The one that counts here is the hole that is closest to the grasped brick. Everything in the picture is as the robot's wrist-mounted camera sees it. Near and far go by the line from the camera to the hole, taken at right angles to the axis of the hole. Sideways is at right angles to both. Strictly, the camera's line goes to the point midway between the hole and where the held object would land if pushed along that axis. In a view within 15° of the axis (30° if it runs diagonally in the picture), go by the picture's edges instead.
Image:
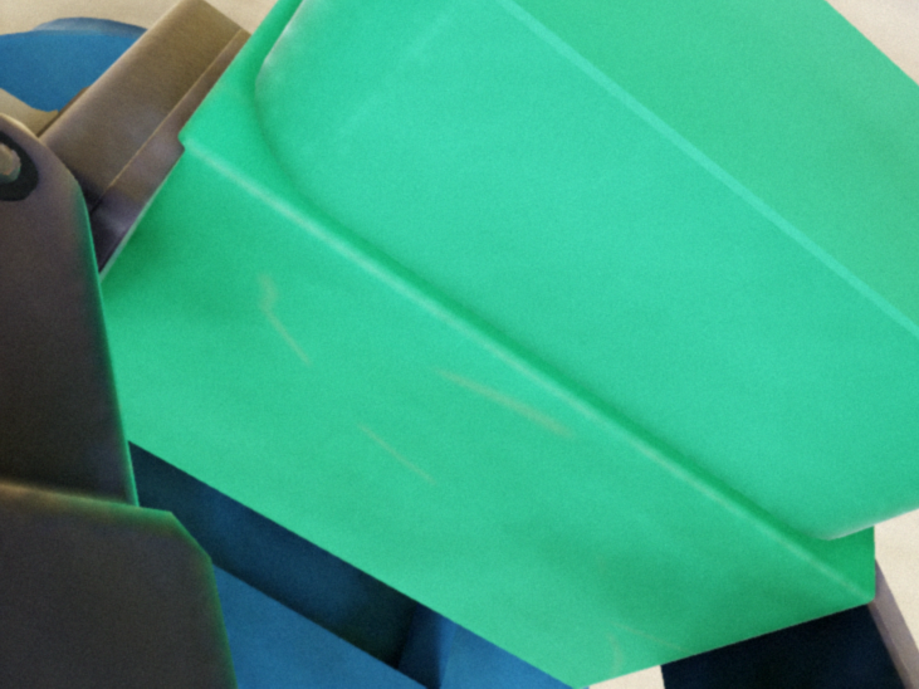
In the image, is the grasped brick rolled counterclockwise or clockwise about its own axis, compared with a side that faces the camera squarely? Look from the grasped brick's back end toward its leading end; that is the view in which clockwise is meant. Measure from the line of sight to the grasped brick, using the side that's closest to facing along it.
Counterclockwise
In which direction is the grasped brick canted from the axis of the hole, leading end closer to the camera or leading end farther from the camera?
Farther
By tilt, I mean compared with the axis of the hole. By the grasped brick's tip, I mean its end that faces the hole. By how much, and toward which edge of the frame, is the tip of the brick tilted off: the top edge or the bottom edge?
4° toward the bottom edge
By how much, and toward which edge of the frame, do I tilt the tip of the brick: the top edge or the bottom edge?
4° toward the top edge
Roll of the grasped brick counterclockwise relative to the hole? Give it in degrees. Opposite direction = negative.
0
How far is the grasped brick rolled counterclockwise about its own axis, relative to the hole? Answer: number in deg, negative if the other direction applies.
0
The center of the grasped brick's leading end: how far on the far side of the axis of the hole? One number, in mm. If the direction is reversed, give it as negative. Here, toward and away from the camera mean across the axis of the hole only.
0.6
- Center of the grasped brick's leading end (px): (381,426)
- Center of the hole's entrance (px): (263,433)
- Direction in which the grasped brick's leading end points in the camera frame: [-0.56, 0.44, 0.70]
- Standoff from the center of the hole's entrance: 17.3 mm
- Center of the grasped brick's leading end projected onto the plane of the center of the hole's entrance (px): (297,478)
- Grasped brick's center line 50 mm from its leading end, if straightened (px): (765,190)
